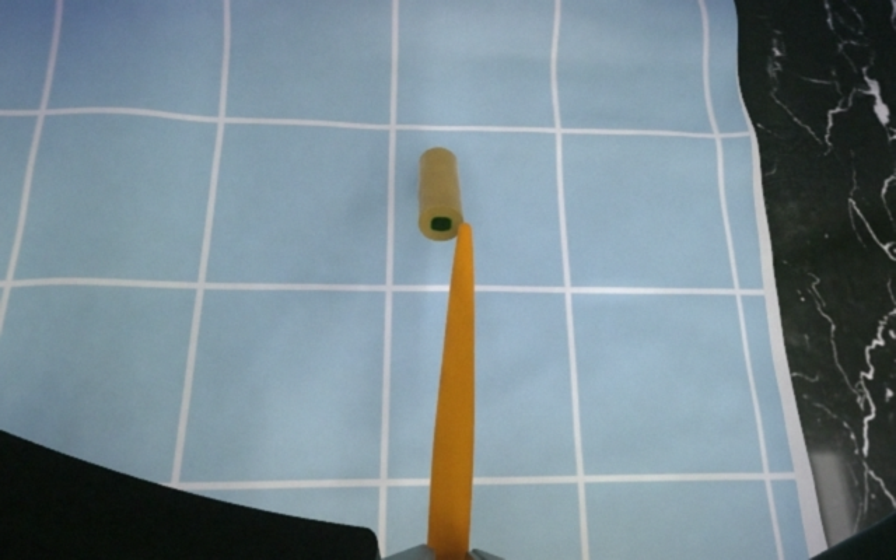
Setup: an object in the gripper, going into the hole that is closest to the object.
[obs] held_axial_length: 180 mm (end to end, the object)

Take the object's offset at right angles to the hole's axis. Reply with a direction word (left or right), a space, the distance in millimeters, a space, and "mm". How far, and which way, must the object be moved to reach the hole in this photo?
left 8.3 mm
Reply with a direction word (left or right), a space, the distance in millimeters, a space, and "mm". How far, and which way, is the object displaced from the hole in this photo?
right 8.3 mm
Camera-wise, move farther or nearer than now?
Farther
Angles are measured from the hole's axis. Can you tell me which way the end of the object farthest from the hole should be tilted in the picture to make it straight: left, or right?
Right
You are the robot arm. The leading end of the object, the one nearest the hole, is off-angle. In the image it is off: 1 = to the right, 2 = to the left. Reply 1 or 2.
1
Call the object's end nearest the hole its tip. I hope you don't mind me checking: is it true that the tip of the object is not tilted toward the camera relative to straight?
No
